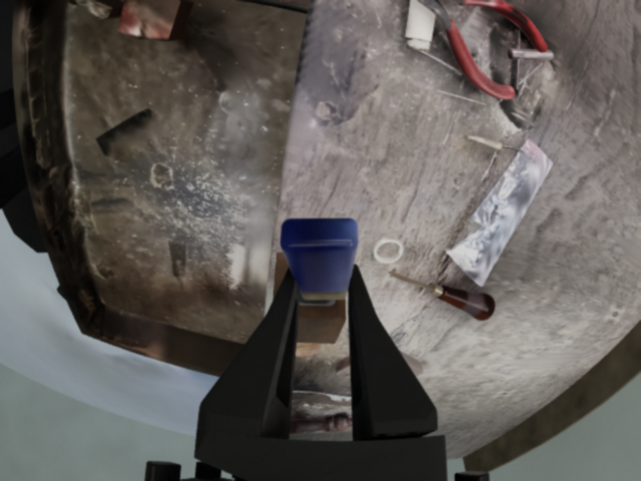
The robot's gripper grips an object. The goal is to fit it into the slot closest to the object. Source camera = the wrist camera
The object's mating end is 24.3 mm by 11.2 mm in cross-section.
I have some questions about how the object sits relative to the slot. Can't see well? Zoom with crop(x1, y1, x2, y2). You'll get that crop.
crop(230, 150, 440, 360)
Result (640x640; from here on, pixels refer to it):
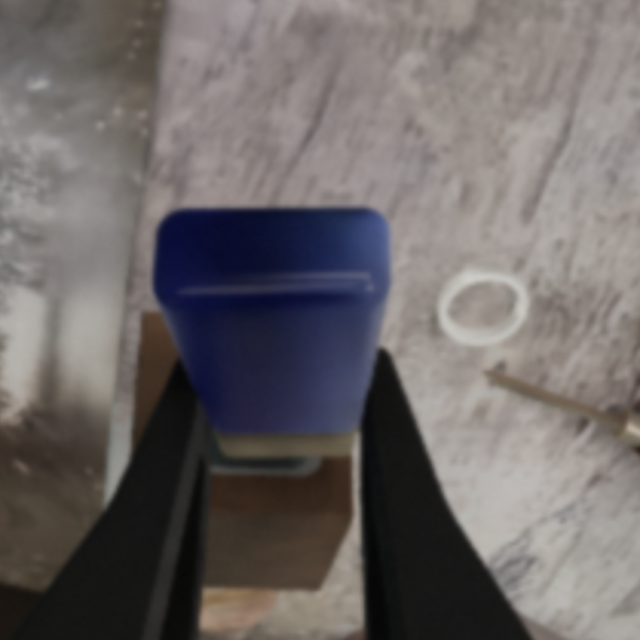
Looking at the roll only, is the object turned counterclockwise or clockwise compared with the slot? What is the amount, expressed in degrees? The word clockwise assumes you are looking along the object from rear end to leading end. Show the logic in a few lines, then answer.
Across its leading end, its midline runs from [222, 429] to [354, 428]
Matched to the slot, that would run from [222, 428] to [354, 428]
So it's rolled about 1° counterclockwise
So: Counterclockwise, 1°
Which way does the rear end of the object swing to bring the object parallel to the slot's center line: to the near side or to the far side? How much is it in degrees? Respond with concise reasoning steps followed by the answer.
If it were straight, the object would be seen about 26° from end-on
It's seen about 13° from end-on
Its rear end leans 26 - 13 = 13° to the near side, so its leading end points to the far side
So: Far side, 13°
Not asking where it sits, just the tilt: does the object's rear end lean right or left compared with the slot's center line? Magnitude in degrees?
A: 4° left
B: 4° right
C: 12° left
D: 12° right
A
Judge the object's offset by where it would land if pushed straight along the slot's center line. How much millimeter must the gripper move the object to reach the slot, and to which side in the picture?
8.5 mm to the left
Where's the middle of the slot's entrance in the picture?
[238, 436]
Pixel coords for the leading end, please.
[288, 429]
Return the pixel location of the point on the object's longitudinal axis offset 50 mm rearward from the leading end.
[285, 339]
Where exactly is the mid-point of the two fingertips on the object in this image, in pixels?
[285, 368]
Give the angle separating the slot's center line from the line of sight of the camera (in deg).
25°
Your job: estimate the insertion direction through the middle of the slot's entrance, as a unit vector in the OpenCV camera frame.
[-0.09, 0.57, 0.82]
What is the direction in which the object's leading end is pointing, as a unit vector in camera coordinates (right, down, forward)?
[0.02, 0.38, 0.93]
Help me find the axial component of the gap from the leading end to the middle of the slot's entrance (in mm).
4.9 mm
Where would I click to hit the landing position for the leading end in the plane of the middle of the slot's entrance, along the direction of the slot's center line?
[285, 440]
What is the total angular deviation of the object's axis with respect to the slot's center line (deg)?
14°
